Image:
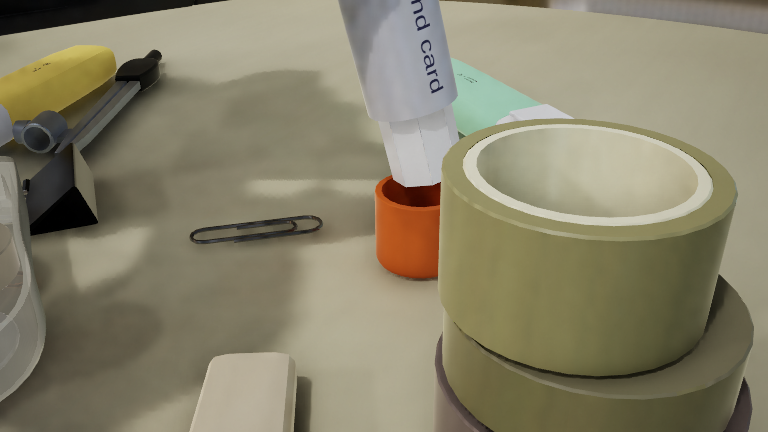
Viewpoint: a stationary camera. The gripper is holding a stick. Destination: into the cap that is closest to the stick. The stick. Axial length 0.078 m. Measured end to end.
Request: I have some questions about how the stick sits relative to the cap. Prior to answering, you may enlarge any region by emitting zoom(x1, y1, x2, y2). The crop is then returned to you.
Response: zoom(290, 0, 620, 330)
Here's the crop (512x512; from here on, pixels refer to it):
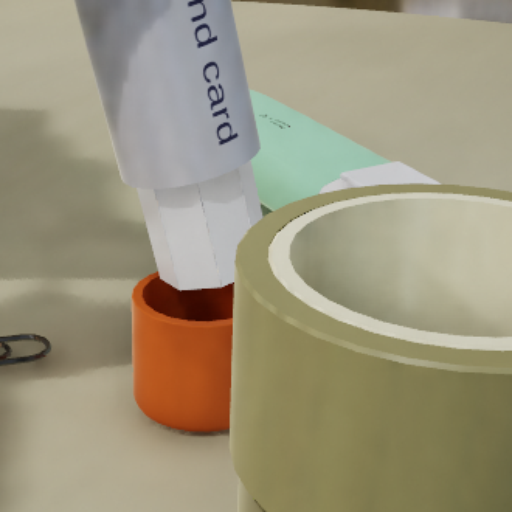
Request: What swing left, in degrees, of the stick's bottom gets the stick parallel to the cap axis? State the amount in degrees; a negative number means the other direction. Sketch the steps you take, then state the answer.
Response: Bottom at [215, 264]
30 mm back along its center line: [169, 71]
If it were straight, that would be at [219, 66]
The difference has a component of 50.1 px left
At about 7.25 px/mm, that's 50.1 / 7.25 = 6.9 mm
Its top leans asin(6.9 / 30) = 13° that way, so its bottom points right
So: 13
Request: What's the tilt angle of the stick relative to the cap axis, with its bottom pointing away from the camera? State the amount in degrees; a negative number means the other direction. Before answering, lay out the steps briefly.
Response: If it were straight, the stick would be seen about 65° from end-on
It's seen about 67° from end-on
Its top leans 67 - 65 = 2° away from the camera, so its bottom points towards the camera
So: -2
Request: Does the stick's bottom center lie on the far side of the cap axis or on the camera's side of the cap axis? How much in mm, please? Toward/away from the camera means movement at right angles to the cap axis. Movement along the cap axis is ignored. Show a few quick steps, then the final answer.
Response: Bottom at [215, 264], cap at [201, 293]
Gap along the axis ≈ 5.0 mm
Pushed straight in, it lands at [214, 294]
Its miss has a component of 0.9 px towards the camera
Scale that way ≈ 2.9 px/mm
Offset = 0.9 / 2.9 = 0.3 mm
So: camera's side, 0.3 mm
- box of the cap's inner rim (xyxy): [141, 268, 262, 321]
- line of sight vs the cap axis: 64°
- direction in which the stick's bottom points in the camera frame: [0.24, 0.87, 0.44]
